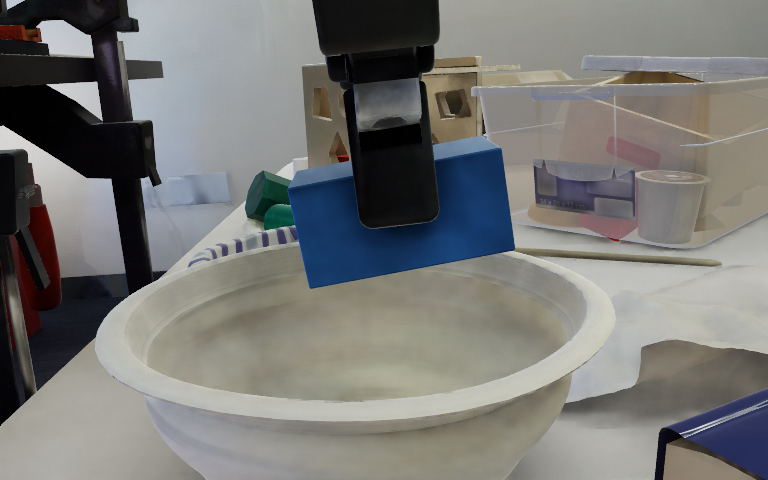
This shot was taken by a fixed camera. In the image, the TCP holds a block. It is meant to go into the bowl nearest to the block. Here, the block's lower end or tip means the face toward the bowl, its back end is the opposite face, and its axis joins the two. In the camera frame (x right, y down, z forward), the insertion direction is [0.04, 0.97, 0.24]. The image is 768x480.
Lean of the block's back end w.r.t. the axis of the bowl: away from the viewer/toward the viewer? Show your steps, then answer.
If it were straight, the block would be seen about 75° from end-on
It's seen about 73° from end-on
Its back end leans 75 - 73 = 2° toward the viewer, so its lower end points away from the viewer
Answer: Toward

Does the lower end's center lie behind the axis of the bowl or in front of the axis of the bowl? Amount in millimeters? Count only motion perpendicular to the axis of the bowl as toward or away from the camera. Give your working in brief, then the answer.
Lower end at [408, 255], bowl at [357, 297]
Gap along the axis ≈ 14.1 mm
Pushed straight in, it lands at [410, 299]
Its miss has a component of 4.7 px toward the viewer
Scale that way ≈ 1.04 px/mm
Offset = 4.7 / 1.04 = 4.5 mm
Answer: 4.5 mm in front

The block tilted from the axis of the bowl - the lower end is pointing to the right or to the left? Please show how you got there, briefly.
Lower end at [408, 255]
10 mm back along its center line: [403, 224]
If it were straight, that would be at [407, 223]
The difference has a component of 4.7 px to the left
At about 3.31 px/mm, that's 4.7 / 3.31 = 1.4 mm
Its back end leans asin(1.4 / 10) = 8° that way, so its lower end points to the right
Answer: Right

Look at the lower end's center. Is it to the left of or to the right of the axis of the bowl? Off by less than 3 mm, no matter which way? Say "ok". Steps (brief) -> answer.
Lower end at [408, 255], bowl at [357, 297]
Gap along the axis ≈ 14.1 mm
Pushed straight in, it lands at [410, 299]
Its miss has a component of 52.2 px to the right
Scale that way ≈ 3.18 px/mm
Offset = 52.2 / 3.18 = 16.4 mm
Answer: Right

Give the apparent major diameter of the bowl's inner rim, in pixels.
460

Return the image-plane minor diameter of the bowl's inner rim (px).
156

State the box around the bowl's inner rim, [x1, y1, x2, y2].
[125, 242, 584, 400]

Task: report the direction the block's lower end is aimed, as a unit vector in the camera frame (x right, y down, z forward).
[0.18, 0.95, 0.27]

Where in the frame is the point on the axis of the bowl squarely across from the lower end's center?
[355, 254]
